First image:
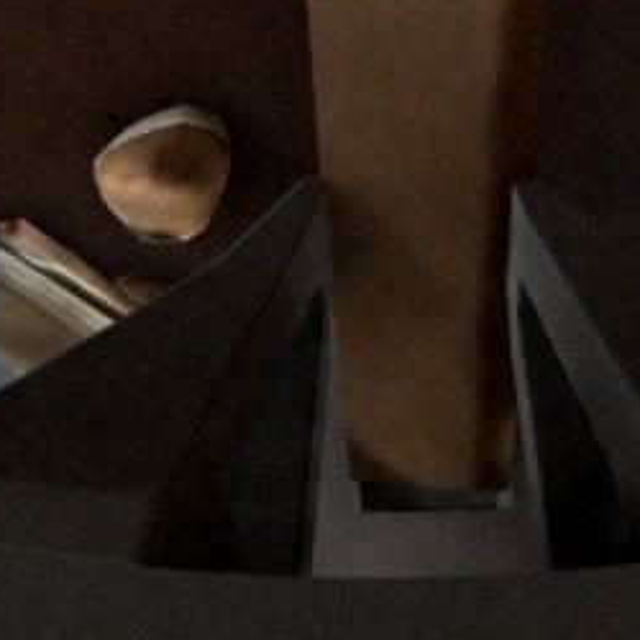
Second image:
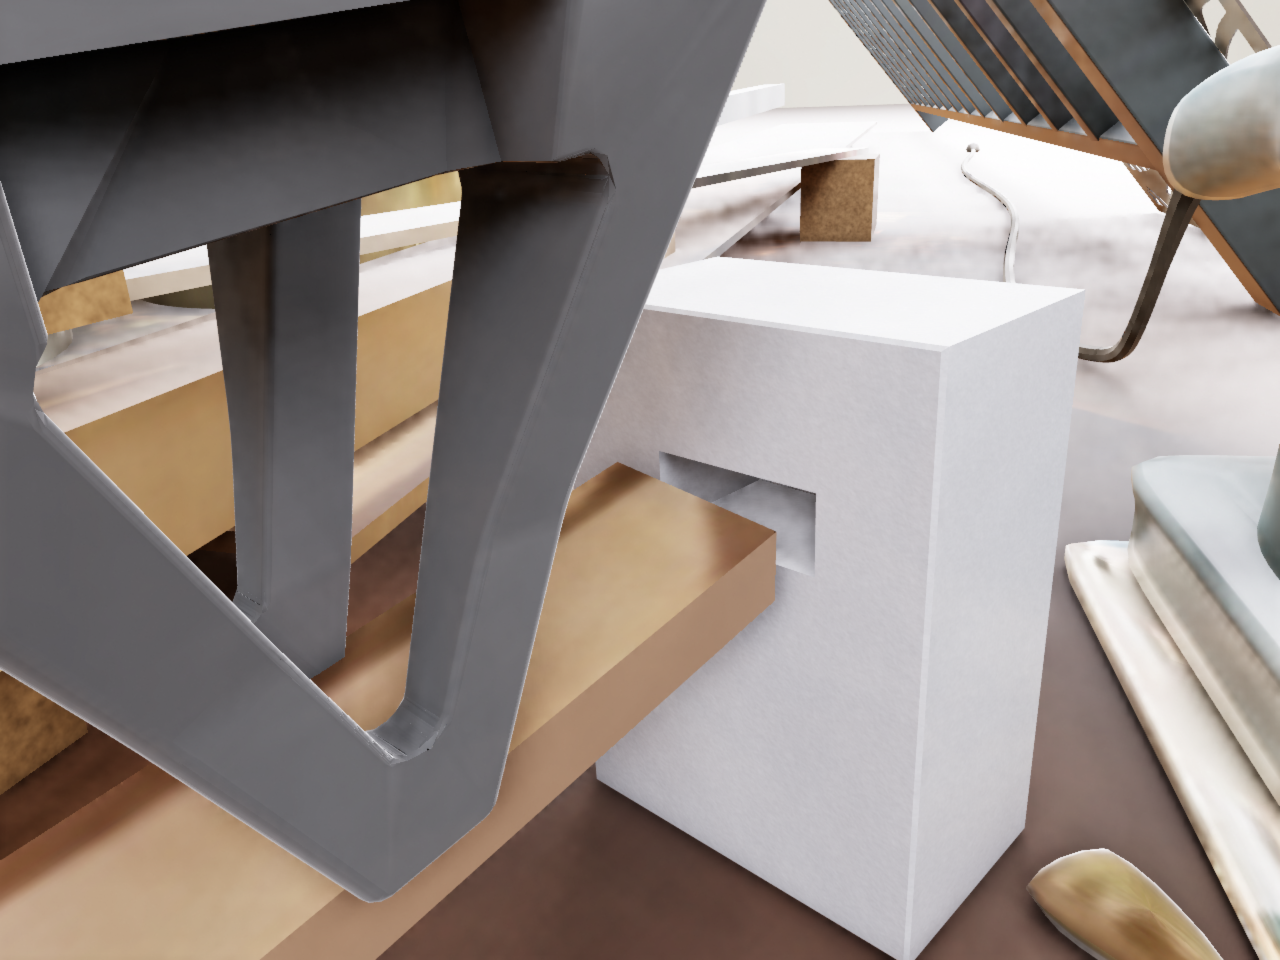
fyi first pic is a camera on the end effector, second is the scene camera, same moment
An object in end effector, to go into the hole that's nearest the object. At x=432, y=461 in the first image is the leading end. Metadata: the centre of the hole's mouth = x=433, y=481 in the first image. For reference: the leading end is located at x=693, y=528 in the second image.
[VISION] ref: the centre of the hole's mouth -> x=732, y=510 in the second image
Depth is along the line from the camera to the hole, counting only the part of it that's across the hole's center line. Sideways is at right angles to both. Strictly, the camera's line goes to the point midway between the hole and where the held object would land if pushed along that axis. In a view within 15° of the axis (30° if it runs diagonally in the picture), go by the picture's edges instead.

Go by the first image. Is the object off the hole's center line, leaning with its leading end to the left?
no
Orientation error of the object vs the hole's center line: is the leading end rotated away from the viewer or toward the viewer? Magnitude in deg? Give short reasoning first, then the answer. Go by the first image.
If it were straight, the object would be seen about 28° from end-on
It's seen about 38° from end-on
Its back end leans 38 - 28 = 10° away from the viewer, so its leading end points toward the viewer
So: toward, 10°
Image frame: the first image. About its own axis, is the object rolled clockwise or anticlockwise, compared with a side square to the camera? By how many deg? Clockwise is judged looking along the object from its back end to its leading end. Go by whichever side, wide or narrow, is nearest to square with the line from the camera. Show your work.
Across its leading end, its midline runs from x=355, y=455 to x=510, y=465
Square to the camera, that would run from x=354, y=461 to x=510, y=459
So it's rolled about 6° clockwise
So: clockwise, 6°
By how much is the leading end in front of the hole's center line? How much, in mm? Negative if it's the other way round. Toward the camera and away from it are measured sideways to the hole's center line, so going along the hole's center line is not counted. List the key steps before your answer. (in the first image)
The first image: leading end at x=432, y=461, hole at x=433, y=481
The second image: leading end at x=693, y=528, hole at x=732, y=510
Let g be the gap along the axis, d the offset away from the first image's camera, and s the offset to the right in the first image
s ≈ -0.3 mm
In the first image it looks 3.6 mm out along the axis: 0.45 g + 0.89 d = 3.6
In the second image it looks 5.9 mm out along the axis: 0.7 g + 0.45 d + 0.55 s = 5.9
Solving: g = 9.0 mm, d = -0.5 mm
So: 0.5
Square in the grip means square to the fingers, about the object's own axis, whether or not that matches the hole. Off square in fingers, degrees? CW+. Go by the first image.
+7°
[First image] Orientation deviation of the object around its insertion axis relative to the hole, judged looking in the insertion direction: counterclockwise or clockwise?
clockwise
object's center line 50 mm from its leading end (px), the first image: x=431, y=245
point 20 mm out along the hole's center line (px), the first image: x=435, y=428
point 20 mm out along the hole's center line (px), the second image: x=636, y=558
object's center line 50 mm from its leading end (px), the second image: x=398, y=752
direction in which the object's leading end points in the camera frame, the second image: [0.66, -0.45, 0.60]
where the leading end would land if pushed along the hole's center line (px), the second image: x=734, y=508
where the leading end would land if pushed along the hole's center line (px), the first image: x=431, y=483
